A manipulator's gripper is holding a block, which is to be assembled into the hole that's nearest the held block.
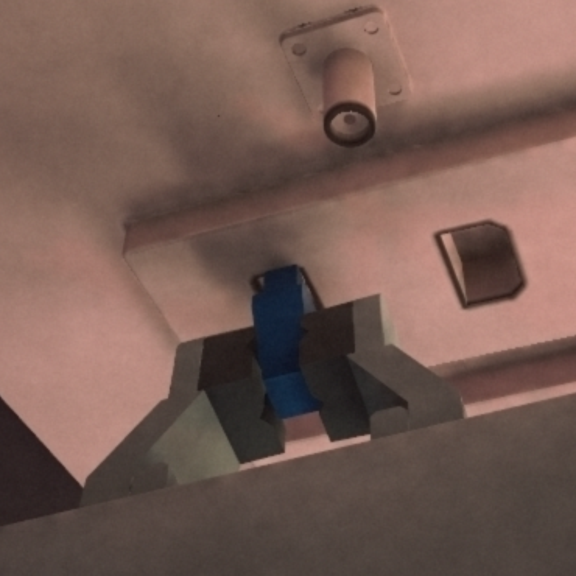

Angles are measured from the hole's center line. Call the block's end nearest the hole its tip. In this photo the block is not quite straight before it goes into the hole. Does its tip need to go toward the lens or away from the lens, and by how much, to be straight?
Toward the lens, 11°

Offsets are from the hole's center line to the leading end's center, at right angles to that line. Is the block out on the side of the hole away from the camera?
No

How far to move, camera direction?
4.1 mm away from the camera.

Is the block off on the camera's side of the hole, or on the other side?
the camera's side
